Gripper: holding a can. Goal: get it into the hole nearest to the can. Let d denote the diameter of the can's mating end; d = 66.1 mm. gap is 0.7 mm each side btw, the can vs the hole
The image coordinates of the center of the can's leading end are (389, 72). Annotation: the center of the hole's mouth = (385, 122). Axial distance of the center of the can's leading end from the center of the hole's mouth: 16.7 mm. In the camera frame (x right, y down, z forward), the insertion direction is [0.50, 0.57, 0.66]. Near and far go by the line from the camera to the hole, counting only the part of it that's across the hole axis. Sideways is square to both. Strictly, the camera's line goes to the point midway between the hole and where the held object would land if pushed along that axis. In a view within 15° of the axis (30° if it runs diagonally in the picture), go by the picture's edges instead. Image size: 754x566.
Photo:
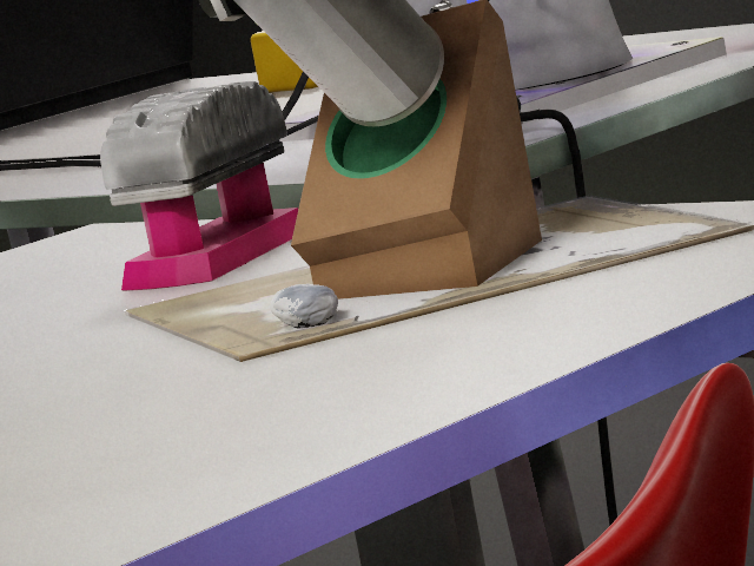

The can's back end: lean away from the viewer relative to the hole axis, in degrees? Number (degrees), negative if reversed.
-10
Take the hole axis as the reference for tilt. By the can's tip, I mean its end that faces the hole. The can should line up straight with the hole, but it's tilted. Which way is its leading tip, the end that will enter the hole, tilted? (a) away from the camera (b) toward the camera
a
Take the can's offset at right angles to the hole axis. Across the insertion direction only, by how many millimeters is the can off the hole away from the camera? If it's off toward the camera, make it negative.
+10.5 mm
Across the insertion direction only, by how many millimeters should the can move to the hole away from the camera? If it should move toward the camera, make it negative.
-10.5 mm
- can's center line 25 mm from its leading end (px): (367, 49)
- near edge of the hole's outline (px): (410, 153)
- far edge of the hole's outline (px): (361, 92)
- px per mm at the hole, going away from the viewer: 1.2
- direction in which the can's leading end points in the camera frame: [0.47, 0.43, 0.77]
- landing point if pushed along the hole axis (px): (404, 91)
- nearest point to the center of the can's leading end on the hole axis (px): (370, 103)
